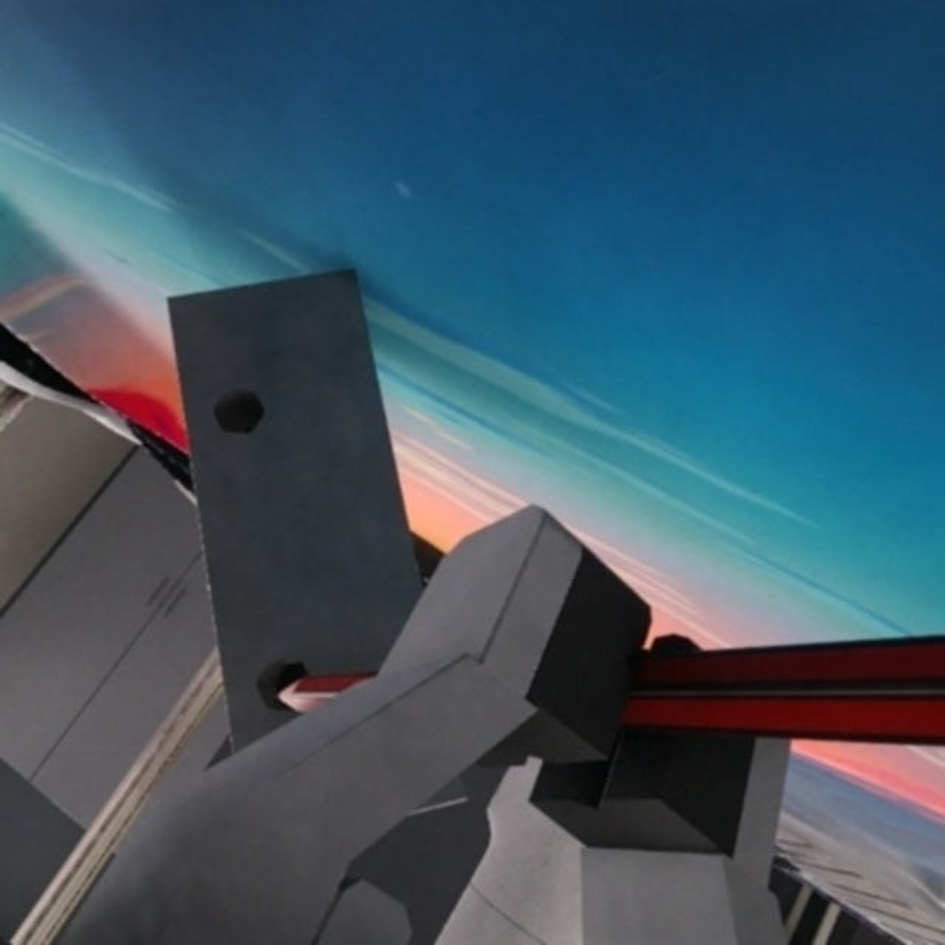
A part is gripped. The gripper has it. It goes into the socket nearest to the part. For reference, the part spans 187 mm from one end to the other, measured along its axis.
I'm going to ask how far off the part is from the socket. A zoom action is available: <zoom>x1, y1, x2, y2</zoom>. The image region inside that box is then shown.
<zoom>180, 590, 380, 790</zoom>
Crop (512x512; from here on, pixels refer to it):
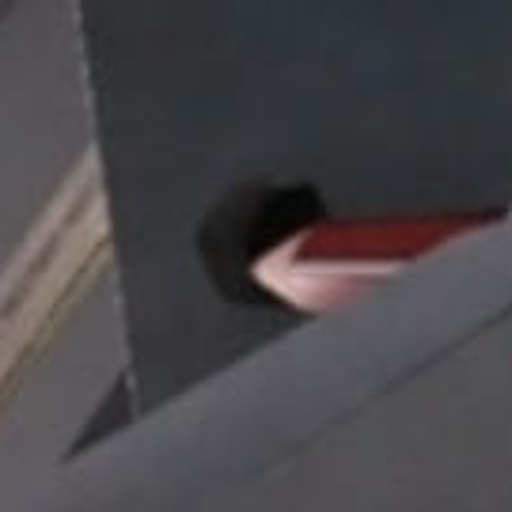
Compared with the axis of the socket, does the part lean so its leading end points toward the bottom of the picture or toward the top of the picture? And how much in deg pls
0°
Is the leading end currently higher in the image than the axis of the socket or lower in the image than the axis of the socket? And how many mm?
Lower, 2 mm
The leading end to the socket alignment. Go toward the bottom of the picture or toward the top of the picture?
Up
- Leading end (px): [252, 269]
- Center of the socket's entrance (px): [266, 239]
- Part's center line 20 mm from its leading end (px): [342, 268]
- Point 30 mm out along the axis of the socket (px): [206, 234]
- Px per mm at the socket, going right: 12.5
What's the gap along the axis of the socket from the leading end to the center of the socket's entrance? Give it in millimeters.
Can't tell exactly from nearly end-on: about 6 to 25 mm. A look from the side would settle it.
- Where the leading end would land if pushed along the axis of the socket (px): [267, 269]
